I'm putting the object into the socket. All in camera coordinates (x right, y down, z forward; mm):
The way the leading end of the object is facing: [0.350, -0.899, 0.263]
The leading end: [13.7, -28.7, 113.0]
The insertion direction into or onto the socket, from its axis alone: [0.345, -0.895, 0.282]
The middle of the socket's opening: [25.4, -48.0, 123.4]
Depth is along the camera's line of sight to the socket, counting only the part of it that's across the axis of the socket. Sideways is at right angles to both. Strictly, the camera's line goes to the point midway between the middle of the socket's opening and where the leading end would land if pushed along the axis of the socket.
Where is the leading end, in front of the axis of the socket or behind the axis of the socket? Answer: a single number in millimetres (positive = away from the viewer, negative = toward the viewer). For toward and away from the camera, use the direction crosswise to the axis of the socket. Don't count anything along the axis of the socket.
-3.9

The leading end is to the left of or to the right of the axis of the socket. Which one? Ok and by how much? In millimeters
Left, 3.8 mm

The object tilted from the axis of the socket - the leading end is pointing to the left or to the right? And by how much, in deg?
0 degrees

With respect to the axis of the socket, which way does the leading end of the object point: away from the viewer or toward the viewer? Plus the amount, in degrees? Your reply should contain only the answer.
Toward, 1 degree
